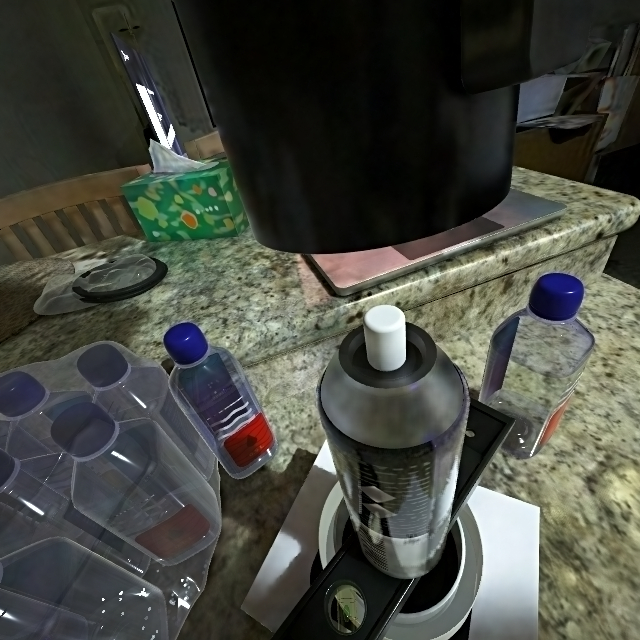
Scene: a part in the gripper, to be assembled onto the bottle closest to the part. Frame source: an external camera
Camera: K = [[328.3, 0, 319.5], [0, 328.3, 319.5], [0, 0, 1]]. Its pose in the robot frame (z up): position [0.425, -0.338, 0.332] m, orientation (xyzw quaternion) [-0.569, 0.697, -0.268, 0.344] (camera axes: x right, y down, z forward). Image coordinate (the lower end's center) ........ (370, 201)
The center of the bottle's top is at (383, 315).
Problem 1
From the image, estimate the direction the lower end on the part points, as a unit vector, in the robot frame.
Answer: [-0.09, -0.03, -1.00]

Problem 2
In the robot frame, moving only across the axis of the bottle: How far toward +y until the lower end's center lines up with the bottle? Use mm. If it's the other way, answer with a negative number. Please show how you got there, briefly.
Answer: Move to the right ≈ 1.1 mm, along [-0.21, -0.98, 0.00]
Move further from the camera ≈ 3.7 mm, along [0.98, -0.21, 0.00]
y: 1.1 × -0.98 + 3.7 × -0.21 = -1.9 mm
Answer: -1.9

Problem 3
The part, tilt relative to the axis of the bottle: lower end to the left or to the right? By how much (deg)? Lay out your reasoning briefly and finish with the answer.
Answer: Lower end at (370, 201)
30 mm back along its center line: (346, 15)
If it were straight, that would be at (355, 10)
The difference has a component of 9.8 px to the left
At about 6.46 px/mm, that's 9.8 / 6.46 = 1.5 mm
Its back end leans asin(1.5 / 30) = 3° that way, so its lower end points to the right
Answer: right, 3 degrees

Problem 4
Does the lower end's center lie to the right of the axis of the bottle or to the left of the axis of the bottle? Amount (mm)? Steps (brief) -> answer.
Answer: Lower end at (370, 201), bottle at (383, 315)
Gap along the axis ≈ 34.5 mm
Pushed straight on, it lands at (380, 324)
Its miss has a component of 3.9 px to the left
Scale that way ≈ 3.62 px/mm
Offset = 3.9 / 3.62 = 1.1 mm
Answer: left, 1.1 mm

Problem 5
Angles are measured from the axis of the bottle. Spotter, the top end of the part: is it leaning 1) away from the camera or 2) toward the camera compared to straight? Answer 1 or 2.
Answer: 1

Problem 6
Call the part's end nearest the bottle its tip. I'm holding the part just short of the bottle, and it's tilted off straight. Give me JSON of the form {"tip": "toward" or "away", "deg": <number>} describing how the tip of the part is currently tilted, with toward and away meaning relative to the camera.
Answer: {"tip": "toward", "deg": 5}

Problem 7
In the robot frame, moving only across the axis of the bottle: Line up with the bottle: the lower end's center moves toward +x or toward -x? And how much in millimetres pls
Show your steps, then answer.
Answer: Move to the right ≈ 1.1 mm, along [-0.21, -0.98, 0.00]
Move further from the camera ≈ 3.7 mm, along [0.98, -0.21, 0.00]
x: 1.1 × -0.21 + 3.7 × 0.98 = 3.4 mm
Answer: +x, 3.4 mm

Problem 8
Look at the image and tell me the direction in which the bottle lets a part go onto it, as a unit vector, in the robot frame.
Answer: [0.00, 0.00, -1.00]

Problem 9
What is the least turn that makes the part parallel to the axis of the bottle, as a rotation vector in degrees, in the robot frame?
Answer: [2, -5, 0]

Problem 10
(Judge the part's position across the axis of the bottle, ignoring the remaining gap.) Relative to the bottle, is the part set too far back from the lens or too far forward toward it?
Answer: Too far forward toward the lens, 3.7 mm.

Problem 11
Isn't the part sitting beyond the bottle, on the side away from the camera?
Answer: No
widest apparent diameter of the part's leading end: 261 px
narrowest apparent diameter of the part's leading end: 75 px
